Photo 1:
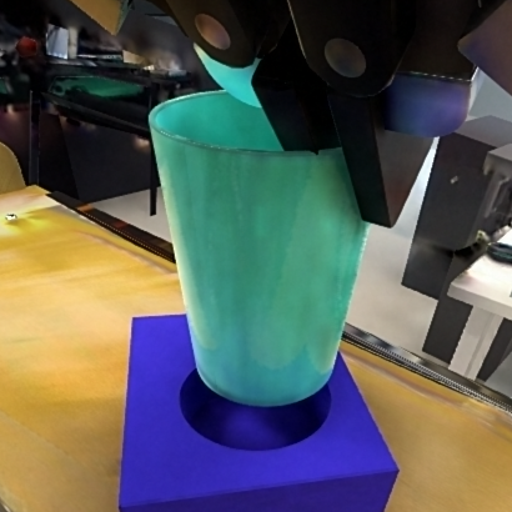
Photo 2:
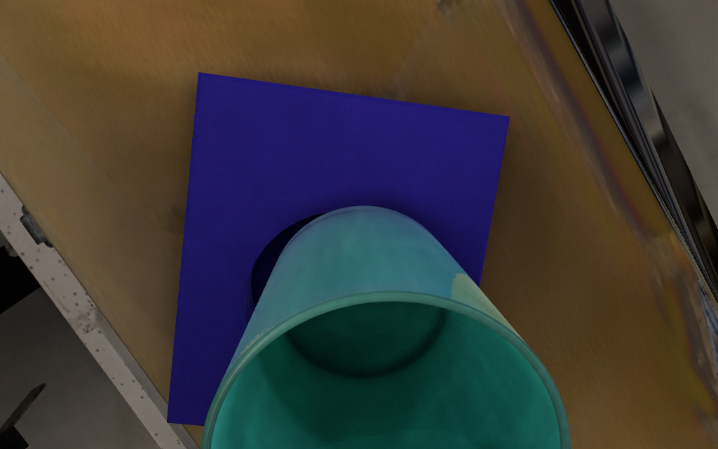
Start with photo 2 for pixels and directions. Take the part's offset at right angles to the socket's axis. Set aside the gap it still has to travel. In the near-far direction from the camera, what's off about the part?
It's too near the camera.

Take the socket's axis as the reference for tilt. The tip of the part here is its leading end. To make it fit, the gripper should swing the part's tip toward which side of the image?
Left

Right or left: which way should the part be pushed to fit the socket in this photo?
It should be pushed to the left.
